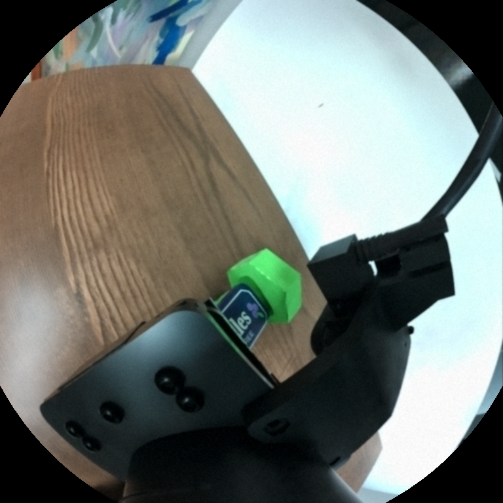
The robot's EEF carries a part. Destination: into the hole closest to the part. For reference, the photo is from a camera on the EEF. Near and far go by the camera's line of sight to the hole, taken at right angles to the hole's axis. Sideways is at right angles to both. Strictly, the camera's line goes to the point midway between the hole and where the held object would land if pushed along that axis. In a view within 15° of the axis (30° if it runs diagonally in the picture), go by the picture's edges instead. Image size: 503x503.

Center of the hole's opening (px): (256, 297)
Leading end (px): (252, 302)
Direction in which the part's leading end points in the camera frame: [0.47, -0.46, 0.75]
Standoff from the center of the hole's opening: 0.3 cm
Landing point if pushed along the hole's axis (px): (254, 299)
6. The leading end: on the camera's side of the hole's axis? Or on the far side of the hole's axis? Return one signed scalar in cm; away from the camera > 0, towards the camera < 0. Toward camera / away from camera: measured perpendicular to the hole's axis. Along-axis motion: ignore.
0.5
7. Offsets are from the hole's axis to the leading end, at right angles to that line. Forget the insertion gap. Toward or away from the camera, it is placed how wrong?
Too far away from the camera
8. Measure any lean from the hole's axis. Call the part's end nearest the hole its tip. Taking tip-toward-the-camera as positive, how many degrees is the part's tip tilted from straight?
-8.1 degrees
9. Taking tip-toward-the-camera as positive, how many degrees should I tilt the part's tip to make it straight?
8.1 degrees
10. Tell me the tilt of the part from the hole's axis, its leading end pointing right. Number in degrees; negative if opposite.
-7.3
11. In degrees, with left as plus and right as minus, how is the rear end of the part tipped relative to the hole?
-7.3°
